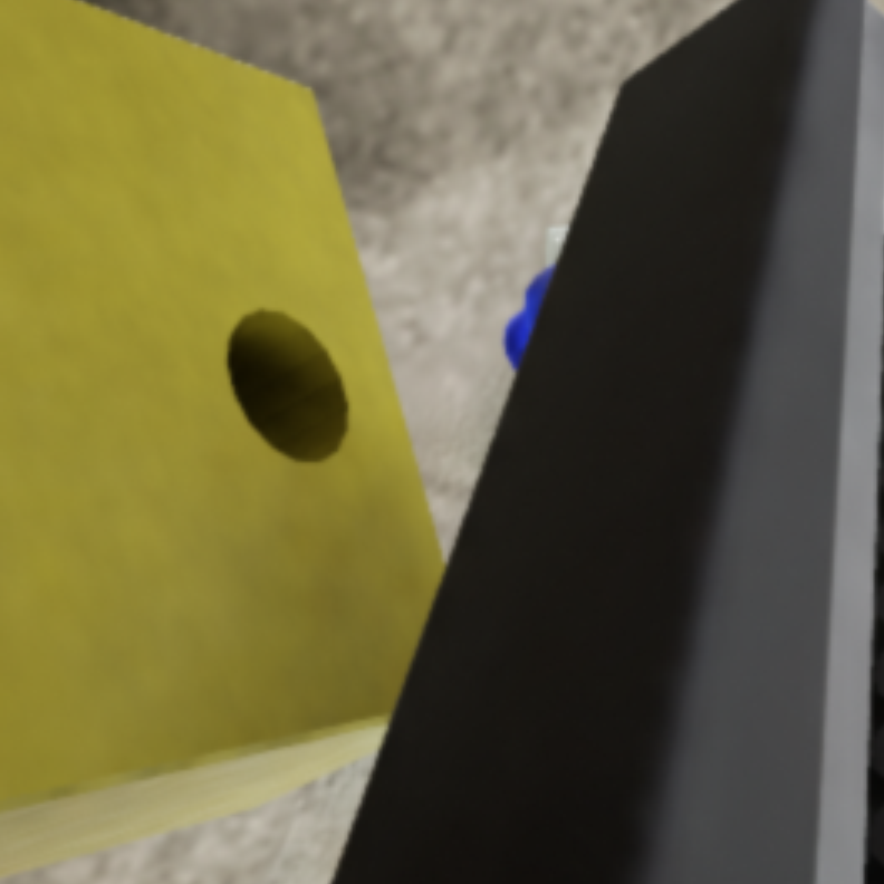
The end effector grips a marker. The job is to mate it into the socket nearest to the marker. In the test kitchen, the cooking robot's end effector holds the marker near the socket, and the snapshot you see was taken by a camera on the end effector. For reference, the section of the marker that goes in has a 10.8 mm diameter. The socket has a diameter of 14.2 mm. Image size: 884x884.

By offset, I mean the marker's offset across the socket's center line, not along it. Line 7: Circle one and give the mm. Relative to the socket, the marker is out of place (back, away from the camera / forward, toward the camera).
Back, away from the camera, 4.9 mm

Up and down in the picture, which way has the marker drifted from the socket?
Down

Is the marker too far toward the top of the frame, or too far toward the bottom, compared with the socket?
Too far toward the bottom

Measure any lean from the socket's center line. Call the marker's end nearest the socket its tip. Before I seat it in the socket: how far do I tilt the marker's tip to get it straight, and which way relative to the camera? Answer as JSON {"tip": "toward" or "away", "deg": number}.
{"tip": "toward", "deg": 18}

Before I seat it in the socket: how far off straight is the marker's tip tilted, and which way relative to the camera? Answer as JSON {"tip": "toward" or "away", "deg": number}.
{"tip": "away", "deg": 18}
